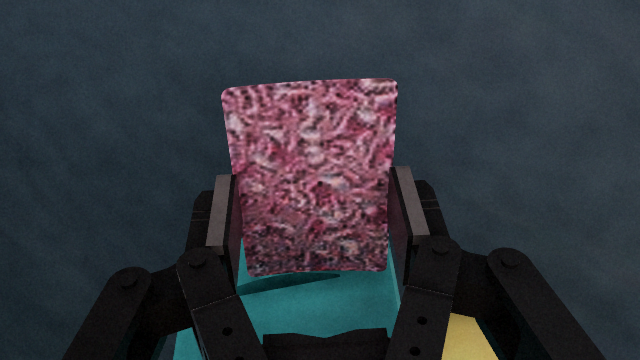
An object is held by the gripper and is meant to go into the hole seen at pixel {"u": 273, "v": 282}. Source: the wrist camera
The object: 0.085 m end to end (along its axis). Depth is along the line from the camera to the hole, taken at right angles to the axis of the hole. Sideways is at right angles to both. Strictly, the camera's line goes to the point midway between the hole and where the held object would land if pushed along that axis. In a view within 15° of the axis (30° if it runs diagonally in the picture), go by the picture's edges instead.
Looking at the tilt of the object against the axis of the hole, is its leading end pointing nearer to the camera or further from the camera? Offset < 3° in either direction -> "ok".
ok
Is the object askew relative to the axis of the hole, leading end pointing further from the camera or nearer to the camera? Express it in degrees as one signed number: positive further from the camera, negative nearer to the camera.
-1
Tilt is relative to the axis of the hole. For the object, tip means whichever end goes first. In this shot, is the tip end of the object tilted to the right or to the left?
It's tilted to the left.
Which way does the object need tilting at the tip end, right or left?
Right
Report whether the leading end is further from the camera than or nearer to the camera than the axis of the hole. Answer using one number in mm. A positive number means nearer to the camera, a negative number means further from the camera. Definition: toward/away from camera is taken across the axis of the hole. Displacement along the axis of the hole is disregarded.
+17
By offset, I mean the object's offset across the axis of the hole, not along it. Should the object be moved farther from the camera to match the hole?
Yes
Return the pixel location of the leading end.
(317, 272)
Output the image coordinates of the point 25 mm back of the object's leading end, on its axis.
(315, 226)
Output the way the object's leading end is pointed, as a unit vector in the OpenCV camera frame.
[0.03, 0.80, 0.61]
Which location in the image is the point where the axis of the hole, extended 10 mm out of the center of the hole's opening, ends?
(266, 269)
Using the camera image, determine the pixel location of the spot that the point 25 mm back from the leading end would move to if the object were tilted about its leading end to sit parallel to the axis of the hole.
(301, 232)
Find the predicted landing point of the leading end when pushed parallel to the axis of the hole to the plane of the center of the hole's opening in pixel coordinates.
(325, 293)
